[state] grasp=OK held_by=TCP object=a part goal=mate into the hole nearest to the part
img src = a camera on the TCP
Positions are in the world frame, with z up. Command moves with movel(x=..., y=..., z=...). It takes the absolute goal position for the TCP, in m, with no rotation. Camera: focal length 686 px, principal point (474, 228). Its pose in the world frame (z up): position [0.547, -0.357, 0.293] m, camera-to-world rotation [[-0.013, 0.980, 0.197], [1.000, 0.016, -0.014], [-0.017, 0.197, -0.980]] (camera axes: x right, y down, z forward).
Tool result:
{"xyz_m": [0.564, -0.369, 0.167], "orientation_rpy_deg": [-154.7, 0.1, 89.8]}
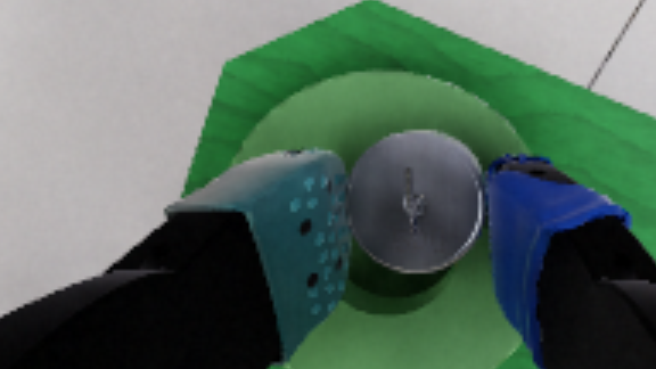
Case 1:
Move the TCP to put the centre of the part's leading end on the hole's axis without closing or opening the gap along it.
movel(x=0.575, y=-0.377, z=0.167)

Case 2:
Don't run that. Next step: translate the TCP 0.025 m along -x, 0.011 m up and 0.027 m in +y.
movel(x=0.539, y=-0.342, z=0.178)
